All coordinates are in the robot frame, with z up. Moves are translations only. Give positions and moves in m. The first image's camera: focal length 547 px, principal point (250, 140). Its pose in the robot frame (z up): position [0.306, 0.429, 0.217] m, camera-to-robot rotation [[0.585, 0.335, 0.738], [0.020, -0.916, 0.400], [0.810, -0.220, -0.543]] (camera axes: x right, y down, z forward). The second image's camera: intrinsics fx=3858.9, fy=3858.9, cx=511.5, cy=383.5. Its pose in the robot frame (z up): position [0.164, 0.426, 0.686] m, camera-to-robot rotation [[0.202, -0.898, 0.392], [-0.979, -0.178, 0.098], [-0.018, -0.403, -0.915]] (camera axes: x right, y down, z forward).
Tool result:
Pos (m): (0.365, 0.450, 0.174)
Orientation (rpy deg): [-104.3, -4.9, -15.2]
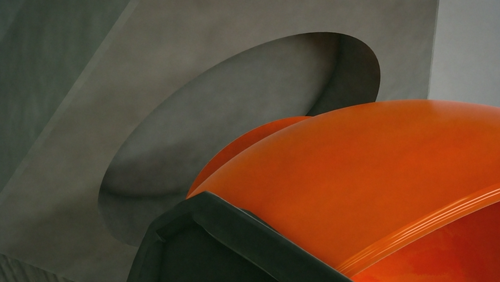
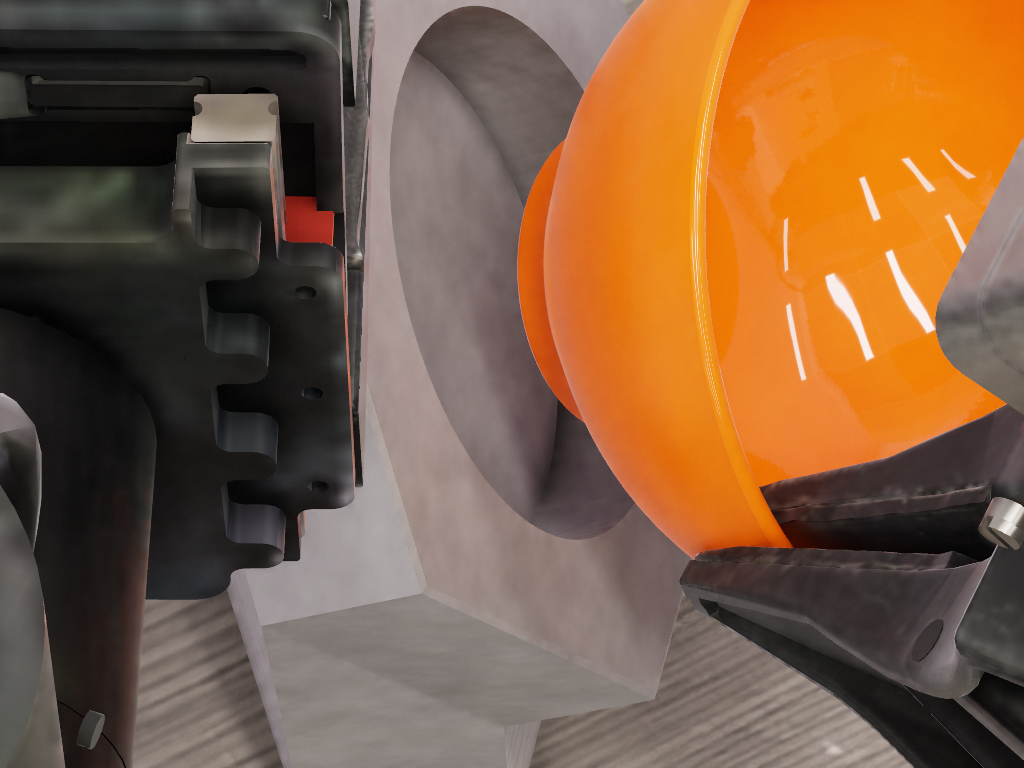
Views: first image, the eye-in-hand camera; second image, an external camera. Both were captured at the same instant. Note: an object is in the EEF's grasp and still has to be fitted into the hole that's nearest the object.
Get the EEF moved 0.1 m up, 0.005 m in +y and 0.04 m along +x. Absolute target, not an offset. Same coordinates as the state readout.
(0.405, 0.455, 0.274)
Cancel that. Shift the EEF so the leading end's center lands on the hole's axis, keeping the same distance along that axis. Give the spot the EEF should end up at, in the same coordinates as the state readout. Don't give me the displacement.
(0.371, 0.450, 0.172)
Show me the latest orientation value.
[-104.3, -4.9, -15.2]
